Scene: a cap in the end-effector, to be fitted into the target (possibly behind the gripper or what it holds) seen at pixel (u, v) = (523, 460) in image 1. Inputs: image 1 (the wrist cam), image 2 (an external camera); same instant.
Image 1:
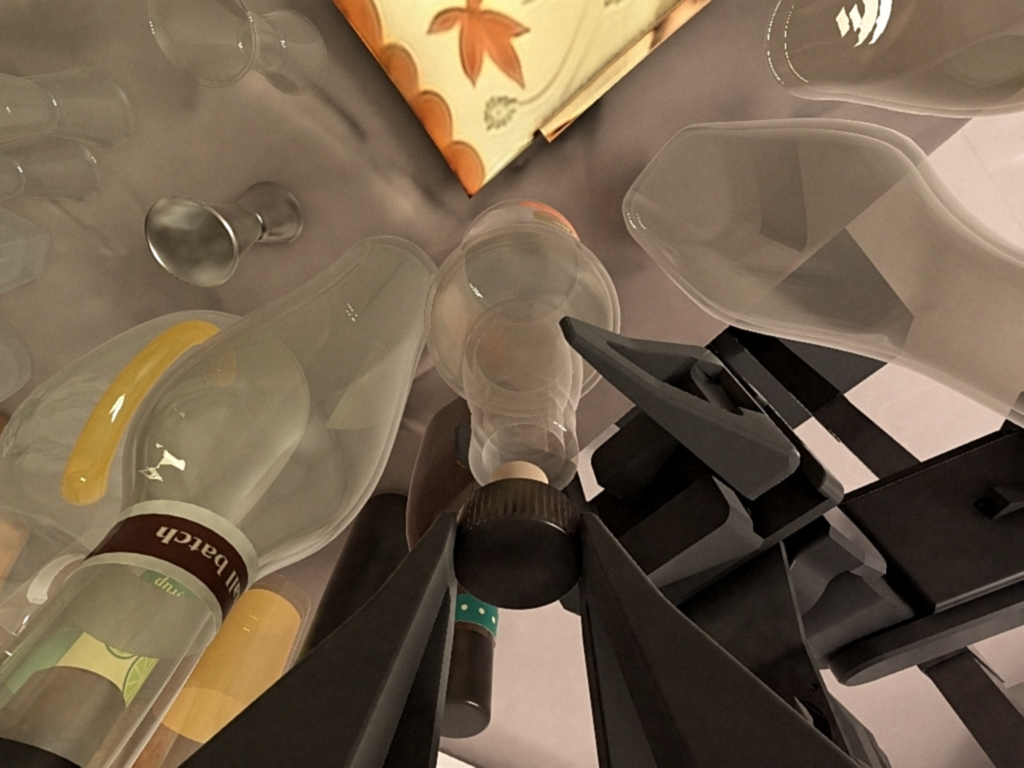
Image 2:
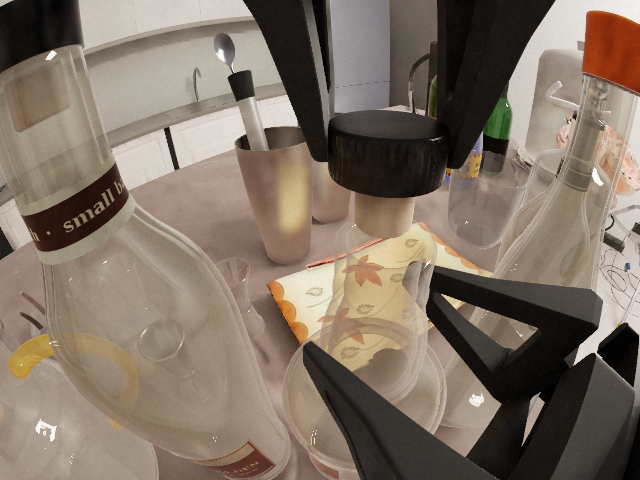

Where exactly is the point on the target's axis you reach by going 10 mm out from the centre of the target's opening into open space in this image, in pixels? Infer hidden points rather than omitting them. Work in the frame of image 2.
(389, 210)
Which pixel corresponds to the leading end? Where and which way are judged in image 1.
(518, 482)
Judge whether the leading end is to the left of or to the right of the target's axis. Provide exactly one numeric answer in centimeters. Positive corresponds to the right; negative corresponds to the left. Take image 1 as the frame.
-0.16
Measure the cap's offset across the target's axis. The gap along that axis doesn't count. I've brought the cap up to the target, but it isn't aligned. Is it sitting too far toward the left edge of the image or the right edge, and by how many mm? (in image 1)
The left edge, 1.6 mm
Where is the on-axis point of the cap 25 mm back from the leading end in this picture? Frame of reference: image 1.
(517, 558)
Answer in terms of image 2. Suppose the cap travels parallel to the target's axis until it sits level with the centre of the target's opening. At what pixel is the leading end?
(381, 243)
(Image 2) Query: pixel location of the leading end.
(382, 223)
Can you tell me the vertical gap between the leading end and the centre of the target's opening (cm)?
0.69 cm
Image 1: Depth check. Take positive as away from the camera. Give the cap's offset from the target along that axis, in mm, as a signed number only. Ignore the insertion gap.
+1.8
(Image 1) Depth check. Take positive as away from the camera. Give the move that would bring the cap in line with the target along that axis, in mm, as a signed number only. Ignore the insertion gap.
-1.8
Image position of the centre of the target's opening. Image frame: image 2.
(386, 240)
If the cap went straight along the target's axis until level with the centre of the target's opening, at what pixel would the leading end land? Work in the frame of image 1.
(518, 466)
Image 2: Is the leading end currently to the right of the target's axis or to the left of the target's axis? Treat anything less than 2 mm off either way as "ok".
ok
